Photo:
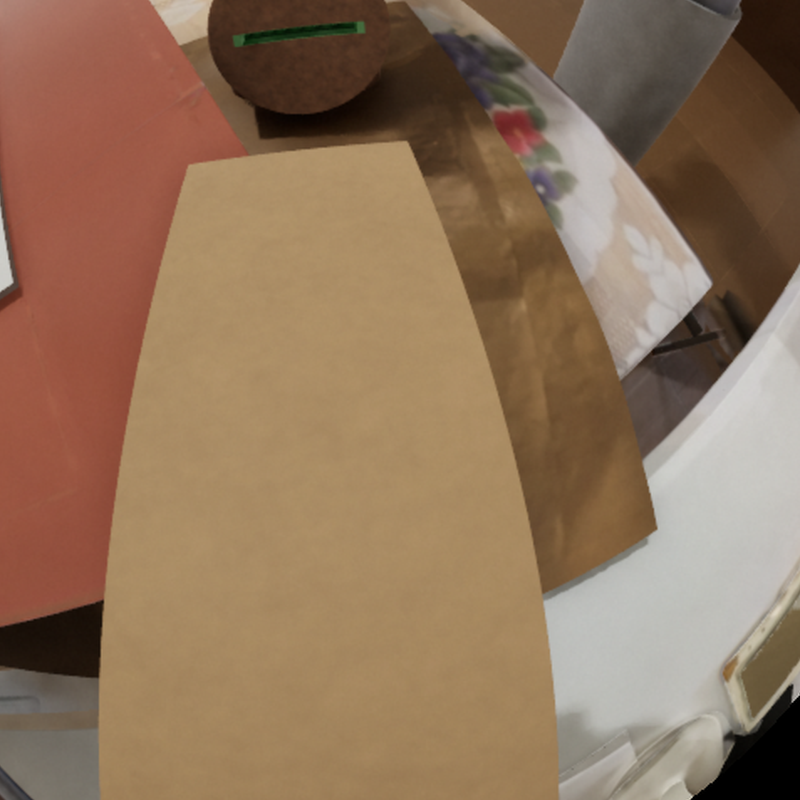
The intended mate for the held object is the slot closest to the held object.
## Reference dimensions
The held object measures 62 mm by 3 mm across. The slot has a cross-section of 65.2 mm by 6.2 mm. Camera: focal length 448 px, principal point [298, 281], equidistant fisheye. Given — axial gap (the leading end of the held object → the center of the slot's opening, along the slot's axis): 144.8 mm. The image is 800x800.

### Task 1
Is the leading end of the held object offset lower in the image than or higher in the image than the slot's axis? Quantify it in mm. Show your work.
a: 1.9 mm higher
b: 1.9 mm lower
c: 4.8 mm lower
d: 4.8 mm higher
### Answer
Leading end at [297, 154], slot at [298, 32]
Gap along the axis ≈ 144.8 mm
Pushed straight in, it lands at [299, 40]
Its miss has a component of 8.0 px down in the image
Scale that way ≈ 1.67 px/mm
Offset = 8.0 / 1.67 = 4.8 mm
Answer: c
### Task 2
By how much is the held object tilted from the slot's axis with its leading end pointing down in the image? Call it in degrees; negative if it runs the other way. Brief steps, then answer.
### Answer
Leading end at [297, 154]
50 mm back along its center line: [303, 291]
If it were straight, that would be at [295, 277]
The difference has a component of 14.5 px down in the image
At about 3.76 px/mm, that's 14.5 / 3.76 = 3.9 mm
Its rear end leans asin(3.9 / 50) = 4° that way, so its leading end points up in the image
Answer: -4
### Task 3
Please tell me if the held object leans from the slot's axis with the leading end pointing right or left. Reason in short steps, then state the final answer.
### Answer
Leading end at [297, 154]
50 mm back along its center line: [303, 291]
If it were straight, that would be at [295, 277]
The difference has a component of 8.1 px right
At about 5.22 px/mm, that's 8.1 / 5.22 = 1.6 mm
Its rear end leans asin(1.6 / 50) = 2° that way, so its leading end points left
Answer: left
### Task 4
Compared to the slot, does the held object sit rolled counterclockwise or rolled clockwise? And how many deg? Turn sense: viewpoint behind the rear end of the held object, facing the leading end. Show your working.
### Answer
Across its leading end, its midline runs from [189, 168] to [407, 145]
Matched to the slot, that would run from [189, 169] to [407, 144]
So it's rolled about 0°
Answer: 0 degrees
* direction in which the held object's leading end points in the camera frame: [-0.03, -0.74, 0.67]
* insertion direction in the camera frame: [0.01, -0.69, 0.73]
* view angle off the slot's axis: 12 degrees
